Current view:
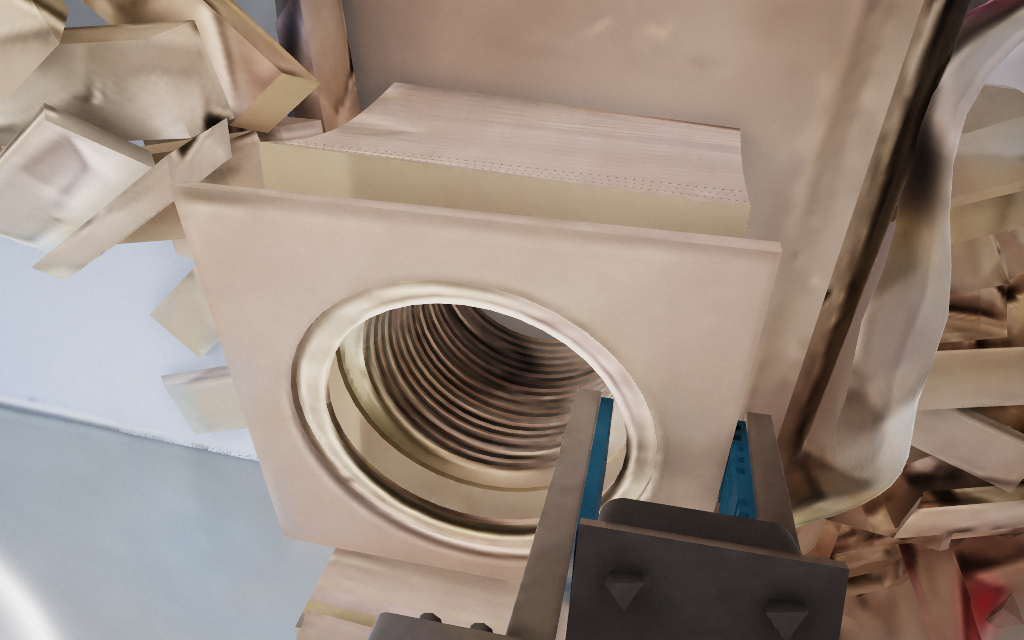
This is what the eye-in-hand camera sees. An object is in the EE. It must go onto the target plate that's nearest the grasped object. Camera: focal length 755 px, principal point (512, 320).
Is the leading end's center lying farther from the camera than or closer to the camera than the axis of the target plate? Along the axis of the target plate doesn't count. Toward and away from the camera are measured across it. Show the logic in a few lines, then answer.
Leading end at (473, 421), target plate at (484, 375)
Gap along the axis ≈ 28.2 mm
Pushed straight on, it lands at (499, 358)
Its miss has a component of 21.2 px closer to the camera
Scale that way ≈ 2.73 px/mm
Offset = 21.2 / 2.73 = 7.8 mm
Answer: closer

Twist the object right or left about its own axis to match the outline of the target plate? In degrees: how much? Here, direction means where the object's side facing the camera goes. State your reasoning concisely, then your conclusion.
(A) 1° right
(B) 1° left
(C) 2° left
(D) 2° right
Across its leading end, its midline runs from (248, 387) to (725, 459)
Matched to the target plate, that would run from (246, 381) to (723, 465)
So it's rolled about 2° left
Answer: D

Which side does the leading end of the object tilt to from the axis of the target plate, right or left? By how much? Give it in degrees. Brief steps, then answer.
Leading end at (473, 421)
10 mm back along its center line: (463, 451)
If it were straight, that would be at (462, 447)
The difference has a component of 1.7 px right
At about 4.12 px/mm, that's 1.7 / 4.12 = 0.4 mm
Its rear end leans asin(0.4 / 10) = 2° that way, so its leading end points left
Answer: 2° left

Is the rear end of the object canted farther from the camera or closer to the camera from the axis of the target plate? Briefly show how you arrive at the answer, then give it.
Leading end at (473, 421)
10 mm back along its center line: (463, 451)
If it were straight, that would be at (462, 447)
The difference has a component of 3.0 px farther from the camera
At about 2.96 px/mm, that's 3.0 / 2.96 = 1.0 mm
Its rear end leans asin(1.0 / 10) = 6° that way, so its leading end points closer to the camera
Answer: farther

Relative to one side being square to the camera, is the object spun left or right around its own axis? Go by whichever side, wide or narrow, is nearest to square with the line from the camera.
left

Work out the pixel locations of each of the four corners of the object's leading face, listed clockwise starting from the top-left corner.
(182, 178), (780, 239), (689, 601), (293, 528)

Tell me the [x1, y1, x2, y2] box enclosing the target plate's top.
[256, 140, 753, 562]

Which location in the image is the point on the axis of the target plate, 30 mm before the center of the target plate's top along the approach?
(455, 443)
